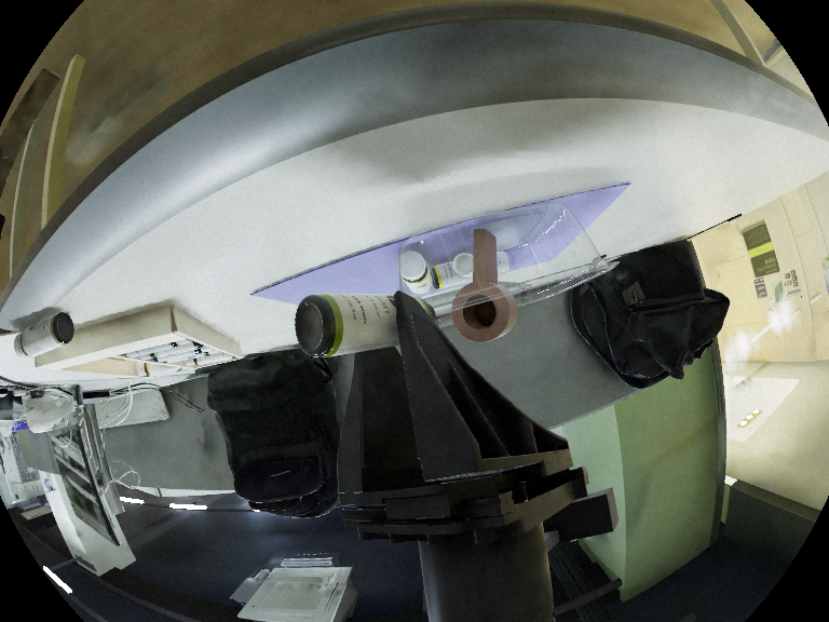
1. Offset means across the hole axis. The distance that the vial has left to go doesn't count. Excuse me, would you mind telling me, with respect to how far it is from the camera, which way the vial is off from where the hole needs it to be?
Too far from the camera
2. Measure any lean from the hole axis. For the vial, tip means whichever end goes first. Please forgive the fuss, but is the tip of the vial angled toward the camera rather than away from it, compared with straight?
Yes
